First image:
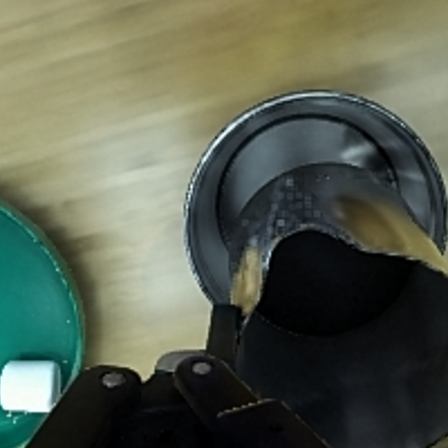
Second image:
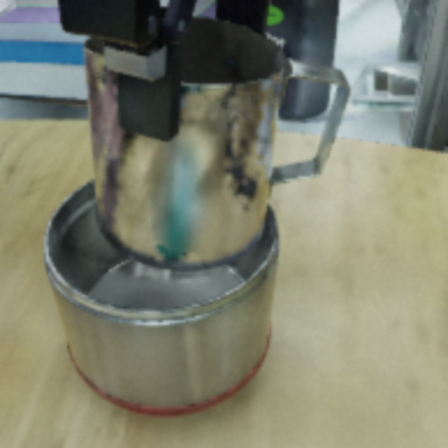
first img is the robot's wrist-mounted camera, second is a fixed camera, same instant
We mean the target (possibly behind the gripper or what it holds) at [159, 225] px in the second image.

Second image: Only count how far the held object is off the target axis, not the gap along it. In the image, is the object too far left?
No
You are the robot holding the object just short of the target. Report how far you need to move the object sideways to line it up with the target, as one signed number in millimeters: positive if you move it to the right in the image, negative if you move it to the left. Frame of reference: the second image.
-10 mm
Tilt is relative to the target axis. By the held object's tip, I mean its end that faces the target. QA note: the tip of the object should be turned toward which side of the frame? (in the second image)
Right
